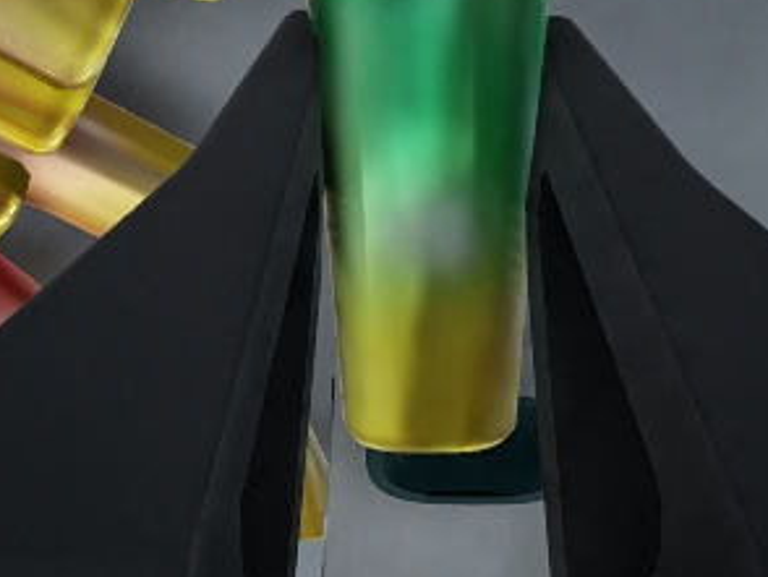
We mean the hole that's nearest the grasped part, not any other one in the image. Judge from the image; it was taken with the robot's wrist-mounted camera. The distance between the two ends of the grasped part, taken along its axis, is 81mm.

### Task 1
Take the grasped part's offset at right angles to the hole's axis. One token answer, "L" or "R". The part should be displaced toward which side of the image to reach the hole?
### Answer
R
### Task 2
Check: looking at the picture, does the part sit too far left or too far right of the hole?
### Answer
Too far left
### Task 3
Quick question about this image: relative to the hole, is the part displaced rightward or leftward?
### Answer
It's displaced leftward.
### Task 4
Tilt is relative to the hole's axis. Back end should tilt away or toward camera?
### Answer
toward
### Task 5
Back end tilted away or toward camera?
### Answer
away
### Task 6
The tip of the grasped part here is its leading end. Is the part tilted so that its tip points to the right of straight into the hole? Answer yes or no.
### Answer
yes
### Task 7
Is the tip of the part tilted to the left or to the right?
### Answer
The tip is tilted to the right.
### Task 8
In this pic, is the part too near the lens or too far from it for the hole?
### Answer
Too near
